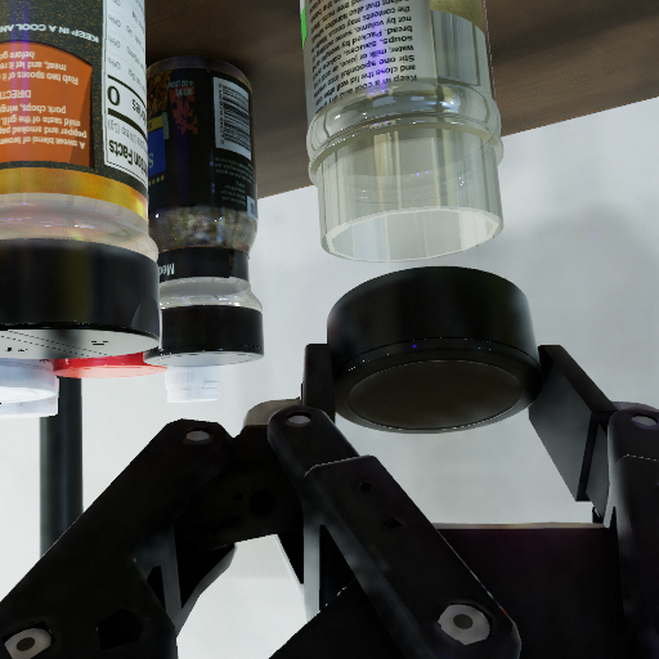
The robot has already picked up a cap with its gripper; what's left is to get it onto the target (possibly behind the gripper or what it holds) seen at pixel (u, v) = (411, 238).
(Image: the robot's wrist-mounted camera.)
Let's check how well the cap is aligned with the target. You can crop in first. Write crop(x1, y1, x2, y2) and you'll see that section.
crop(290, 130, 620, 460)
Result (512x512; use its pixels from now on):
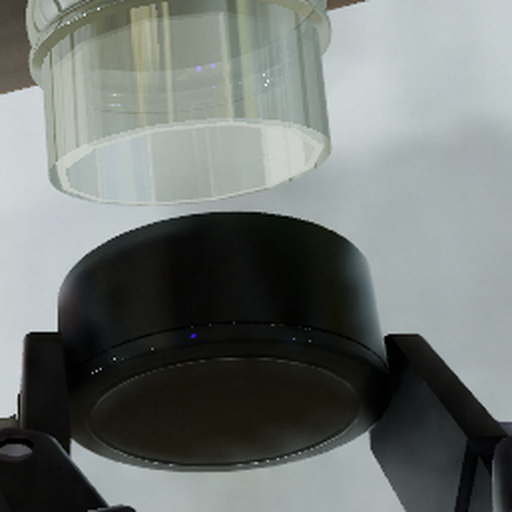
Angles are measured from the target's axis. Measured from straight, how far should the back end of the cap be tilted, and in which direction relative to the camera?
21°, away from the camera
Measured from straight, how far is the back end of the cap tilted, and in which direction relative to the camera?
21°, toward the camera
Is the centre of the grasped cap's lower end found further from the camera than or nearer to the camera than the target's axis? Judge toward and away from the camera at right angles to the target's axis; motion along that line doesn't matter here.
Nearer
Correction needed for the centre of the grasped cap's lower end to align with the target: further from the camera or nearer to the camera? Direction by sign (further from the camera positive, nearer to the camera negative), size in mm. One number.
2.1
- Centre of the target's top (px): (187, 168)
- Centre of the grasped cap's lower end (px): (212, 300)
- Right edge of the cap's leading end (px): (371, 286)
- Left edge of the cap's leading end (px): (59, 313)
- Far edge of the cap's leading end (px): (217, 368)
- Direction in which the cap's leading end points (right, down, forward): [0.00, -0.87, 0.49]
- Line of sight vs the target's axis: 73 deg
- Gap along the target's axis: 24.7 mm
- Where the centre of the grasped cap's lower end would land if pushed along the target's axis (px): (200, 164)
